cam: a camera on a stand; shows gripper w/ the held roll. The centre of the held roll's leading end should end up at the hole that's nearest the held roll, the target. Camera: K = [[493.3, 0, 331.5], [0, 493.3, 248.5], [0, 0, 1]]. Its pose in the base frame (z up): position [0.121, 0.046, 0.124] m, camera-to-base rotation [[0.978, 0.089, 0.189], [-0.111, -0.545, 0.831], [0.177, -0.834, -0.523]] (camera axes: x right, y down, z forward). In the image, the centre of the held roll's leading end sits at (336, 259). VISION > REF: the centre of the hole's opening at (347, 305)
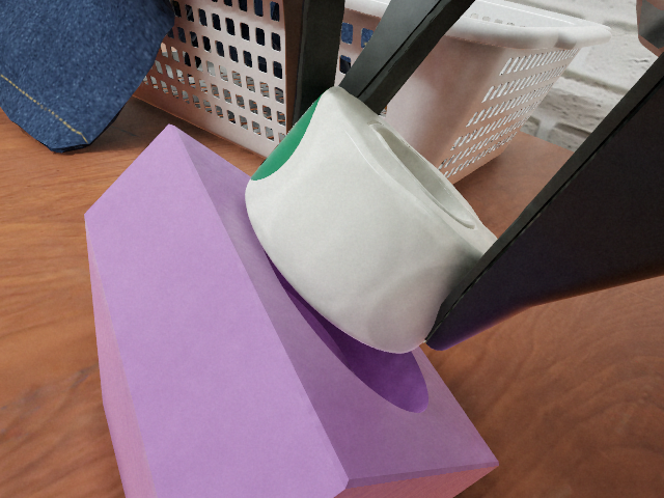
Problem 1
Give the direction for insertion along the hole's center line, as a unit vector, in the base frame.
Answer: [-0.62, -0.10, -0.78]

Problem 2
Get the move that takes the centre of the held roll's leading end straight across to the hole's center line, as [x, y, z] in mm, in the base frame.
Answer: [5.4, -8.1, -3.3]

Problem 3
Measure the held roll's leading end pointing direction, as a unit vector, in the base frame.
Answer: [-0.52, 0.02, -0.85]

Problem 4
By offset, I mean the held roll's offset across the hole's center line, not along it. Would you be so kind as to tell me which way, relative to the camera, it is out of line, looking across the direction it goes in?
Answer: Away from the camera

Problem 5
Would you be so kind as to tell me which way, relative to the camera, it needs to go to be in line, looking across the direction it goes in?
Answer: Toward the camera

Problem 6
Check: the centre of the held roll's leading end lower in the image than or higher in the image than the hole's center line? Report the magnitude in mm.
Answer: Higher, 10 mm

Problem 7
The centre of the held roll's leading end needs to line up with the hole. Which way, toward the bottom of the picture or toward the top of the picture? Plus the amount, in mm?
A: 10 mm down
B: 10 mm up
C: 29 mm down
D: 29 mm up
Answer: A

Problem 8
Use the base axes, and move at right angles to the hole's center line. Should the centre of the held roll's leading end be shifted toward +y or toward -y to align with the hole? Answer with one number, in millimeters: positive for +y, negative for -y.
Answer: -8

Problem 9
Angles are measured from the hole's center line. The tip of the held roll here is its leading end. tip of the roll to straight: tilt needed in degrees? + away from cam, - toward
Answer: -9°

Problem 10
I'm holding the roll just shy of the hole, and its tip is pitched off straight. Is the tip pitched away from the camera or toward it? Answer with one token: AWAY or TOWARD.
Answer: AWAY
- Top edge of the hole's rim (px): (268, 214)
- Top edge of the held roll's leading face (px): (259, 176)
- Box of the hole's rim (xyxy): [259, 214, 428, 412]
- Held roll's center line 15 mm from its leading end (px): (381, 215)
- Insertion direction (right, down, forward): [-0.73, 0.65, 0.21]
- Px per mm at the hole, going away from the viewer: 1.2
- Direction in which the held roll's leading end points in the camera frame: [-0.66, 0.66, 0.36]
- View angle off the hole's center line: 75 deg
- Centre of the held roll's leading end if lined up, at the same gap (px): (361, 293)
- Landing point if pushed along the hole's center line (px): (322, 271)
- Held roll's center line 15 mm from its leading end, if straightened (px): (385, 216)
